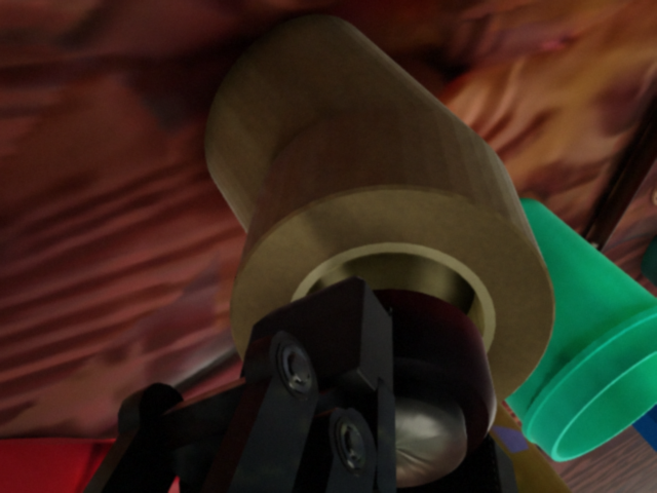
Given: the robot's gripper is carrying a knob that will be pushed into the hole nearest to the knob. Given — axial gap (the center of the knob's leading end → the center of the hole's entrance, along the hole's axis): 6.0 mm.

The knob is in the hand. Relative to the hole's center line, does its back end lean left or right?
left

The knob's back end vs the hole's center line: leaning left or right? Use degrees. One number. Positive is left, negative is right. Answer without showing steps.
+4

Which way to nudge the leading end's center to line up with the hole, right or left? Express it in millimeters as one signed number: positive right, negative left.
0

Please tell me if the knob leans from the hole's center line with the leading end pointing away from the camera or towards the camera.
towards

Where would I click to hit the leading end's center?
[393, 355]

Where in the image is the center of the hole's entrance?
[390, 329]

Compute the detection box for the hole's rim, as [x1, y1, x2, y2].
[297, 252, 484, 395]

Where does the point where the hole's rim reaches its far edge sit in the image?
[393, 395]

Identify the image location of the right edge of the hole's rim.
[484, 325]

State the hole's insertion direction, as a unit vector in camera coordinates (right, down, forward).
[0.04, -0.55, 0.83]

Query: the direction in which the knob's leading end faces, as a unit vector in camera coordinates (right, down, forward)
[0.10, -0.62, 0.77]

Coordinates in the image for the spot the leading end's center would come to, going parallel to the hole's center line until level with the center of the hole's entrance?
[392, 330]
